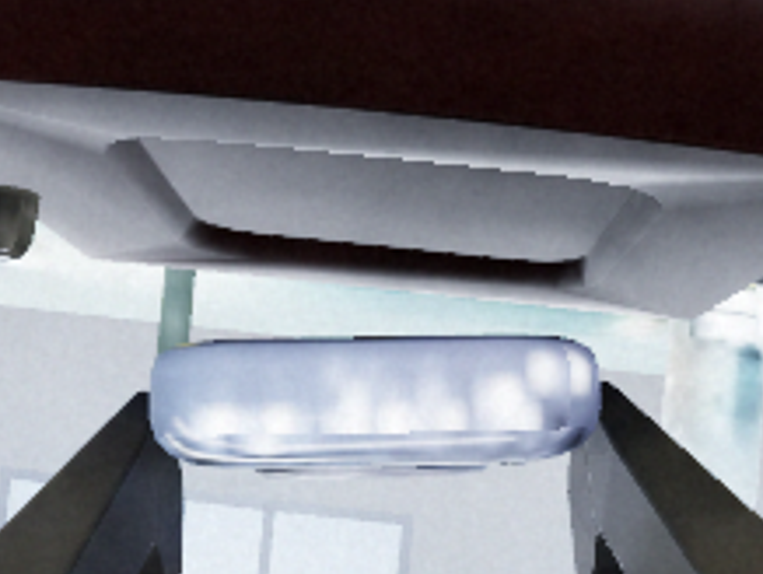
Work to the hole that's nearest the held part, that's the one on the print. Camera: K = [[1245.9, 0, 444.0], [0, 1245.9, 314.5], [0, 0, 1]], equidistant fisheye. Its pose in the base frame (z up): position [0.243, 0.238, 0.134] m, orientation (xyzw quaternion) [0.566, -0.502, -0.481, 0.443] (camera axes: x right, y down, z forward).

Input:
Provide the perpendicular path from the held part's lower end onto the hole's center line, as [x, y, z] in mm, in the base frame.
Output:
[0.4, -0.1, 0.0]
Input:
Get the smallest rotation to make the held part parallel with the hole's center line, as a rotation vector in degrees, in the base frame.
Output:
[-7, 1, 0]
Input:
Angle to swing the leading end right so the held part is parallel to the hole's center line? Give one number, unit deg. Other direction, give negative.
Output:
7
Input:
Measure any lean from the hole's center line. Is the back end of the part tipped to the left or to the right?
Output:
right
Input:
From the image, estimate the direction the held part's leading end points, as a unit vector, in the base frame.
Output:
[0.02, 0.13, -0.99]
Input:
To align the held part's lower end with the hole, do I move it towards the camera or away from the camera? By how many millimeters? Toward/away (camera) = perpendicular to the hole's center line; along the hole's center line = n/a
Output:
towards, 0.4 mm
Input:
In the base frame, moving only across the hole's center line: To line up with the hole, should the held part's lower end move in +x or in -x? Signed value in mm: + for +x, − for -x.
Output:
0.4
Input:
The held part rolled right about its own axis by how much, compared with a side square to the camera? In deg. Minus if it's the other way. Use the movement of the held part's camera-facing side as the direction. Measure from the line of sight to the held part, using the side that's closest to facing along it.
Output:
2
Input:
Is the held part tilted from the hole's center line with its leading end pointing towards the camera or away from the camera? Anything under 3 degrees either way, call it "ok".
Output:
ok
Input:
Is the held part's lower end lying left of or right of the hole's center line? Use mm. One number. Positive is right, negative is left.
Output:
0.0
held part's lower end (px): (369, 358)
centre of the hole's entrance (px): (384, 227)
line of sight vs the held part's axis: 85 degrees
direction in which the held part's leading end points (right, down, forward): [-0.03, -0.99, 0.12]
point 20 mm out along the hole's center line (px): (362, 431)
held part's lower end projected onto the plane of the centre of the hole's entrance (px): (383, 228)
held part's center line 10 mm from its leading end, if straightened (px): (359, 461)
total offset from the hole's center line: 0.4 mm
